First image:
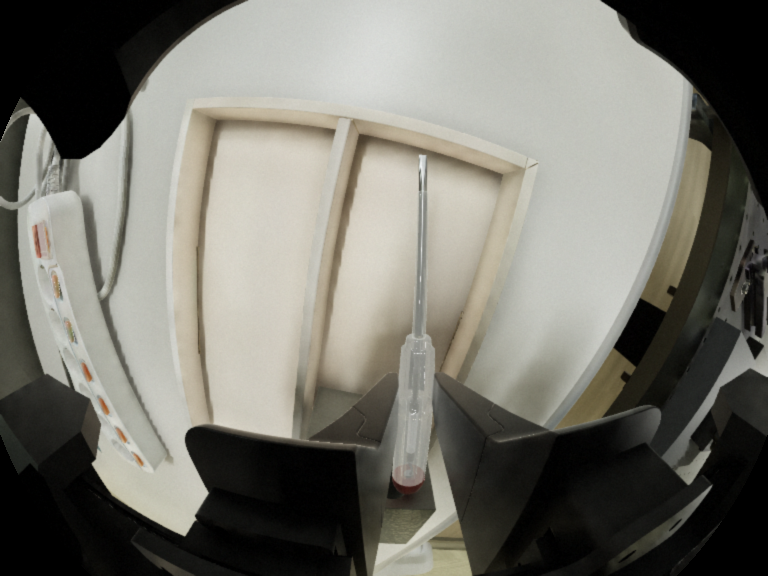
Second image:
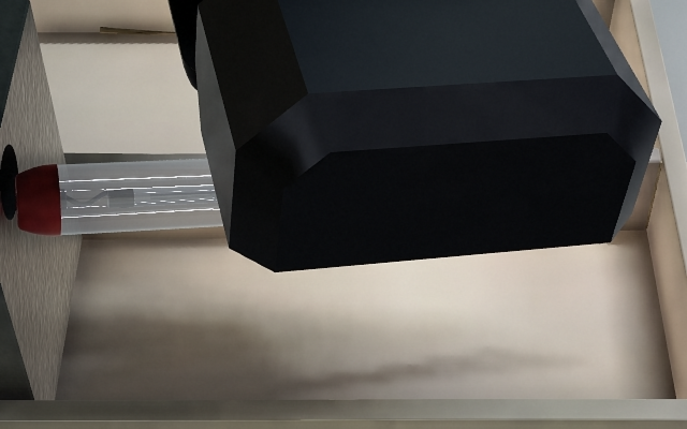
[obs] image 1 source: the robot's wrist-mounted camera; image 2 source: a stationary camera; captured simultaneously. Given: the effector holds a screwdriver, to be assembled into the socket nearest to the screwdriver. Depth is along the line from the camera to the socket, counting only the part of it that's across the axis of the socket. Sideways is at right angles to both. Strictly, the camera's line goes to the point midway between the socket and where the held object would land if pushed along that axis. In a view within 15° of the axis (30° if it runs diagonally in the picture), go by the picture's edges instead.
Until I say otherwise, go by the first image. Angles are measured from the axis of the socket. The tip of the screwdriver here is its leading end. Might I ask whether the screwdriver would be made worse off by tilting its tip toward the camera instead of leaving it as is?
Yes

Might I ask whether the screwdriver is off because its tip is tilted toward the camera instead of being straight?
Yes

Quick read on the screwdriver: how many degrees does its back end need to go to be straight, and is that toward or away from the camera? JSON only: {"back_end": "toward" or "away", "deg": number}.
{"back_end": "toward", "deg": 3}

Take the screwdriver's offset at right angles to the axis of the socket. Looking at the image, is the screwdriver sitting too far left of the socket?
No

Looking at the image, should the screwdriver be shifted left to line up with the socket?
Yes

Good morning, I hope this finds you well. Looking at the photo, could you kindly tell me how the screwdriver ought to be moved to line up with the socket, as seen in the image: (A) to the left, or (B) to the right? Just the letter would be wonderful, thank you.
A

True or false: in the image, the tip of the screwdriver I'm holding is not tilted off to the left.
True

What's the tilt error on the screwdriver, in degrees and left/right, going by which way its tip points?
15° right

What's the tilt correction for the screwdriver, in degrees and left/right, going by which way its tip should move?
15° left
